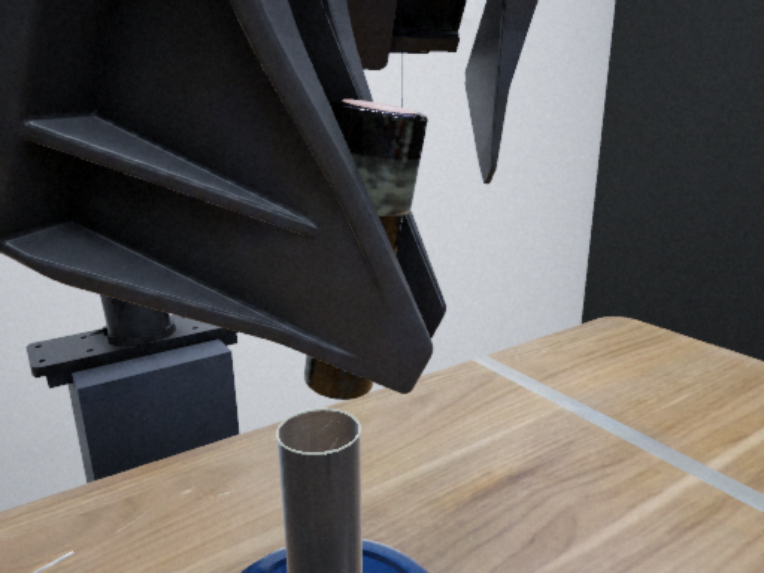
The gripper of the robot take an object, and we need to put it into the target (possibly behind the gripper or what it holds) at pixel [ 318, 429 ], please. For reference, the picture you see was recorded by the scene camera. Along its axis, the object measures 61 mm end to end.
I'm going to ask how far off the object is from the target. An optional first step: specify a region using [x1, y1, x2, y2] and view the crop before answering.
[150, 110, 560, 520]
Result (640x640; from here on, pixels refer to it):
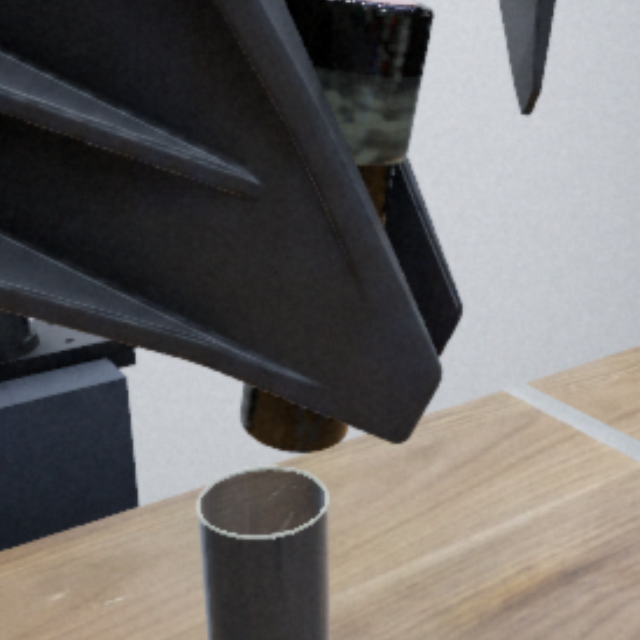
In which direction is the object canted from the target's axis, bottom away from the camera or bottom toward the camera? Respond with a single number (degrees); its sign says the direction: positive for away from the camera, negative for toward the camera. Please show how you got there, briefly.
If it were straight, the object would be seen about 63° from end-on
It's seen about 58° from end-on
Its top leans 63 - 58 = 5° toward the camera, so its bottom points away from the camera
So: 5
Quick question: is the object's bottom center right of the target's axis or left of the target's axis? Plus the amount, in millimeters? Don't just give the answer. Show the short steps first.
Bottom at [293, 423], target at [263, 499]
Gap along the axis ≈ 9.5 mm
Pushed straight in, it lands at [295, 480]
Its miss has a component of 33.5 px right
Scale that way ≈ 6.88 px/mm
Offset = 33.5 / 6.88 = 4.9 mm
So: Right, 4.9 mm
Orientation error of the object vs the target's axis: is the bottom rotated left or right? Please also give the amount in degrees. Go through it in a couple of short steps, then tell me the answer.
Bottom at [293, 423]
50 mm back along its center line: [345, 81]
If it were straight, that would be at [282, 71]
The difference has a component of 61.3 px right
At about 7.91 px/mm, that's 61.3 / 7.91 = 7.7 mm
Its top leans asin(7.7 / 50) = 9° that way, so its bottom points left
So: Left, 9 degrees
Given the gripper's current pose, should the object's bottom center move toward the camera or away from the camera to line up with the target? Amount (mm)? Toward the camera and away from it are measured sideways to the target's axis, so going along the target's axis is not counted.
Toward, 4.4 mm
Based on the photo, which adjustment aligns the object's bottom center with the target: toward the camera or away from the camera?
Toward
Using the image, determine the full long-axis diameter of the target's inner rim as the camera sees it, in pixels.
125 px
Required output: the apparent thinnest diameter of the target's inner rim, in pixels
67 px
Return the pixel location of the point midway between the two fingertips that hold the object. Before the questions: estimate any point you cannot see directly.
[437, 367]
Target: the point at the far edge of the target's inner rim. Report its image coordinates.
[262, 467]
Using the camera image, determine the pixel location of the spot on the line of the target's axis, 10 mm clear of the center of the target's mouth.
[260, 436]
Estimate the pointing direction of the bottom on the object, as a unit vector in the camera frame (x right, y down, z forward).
[-0.16, 0.91, 0.38]
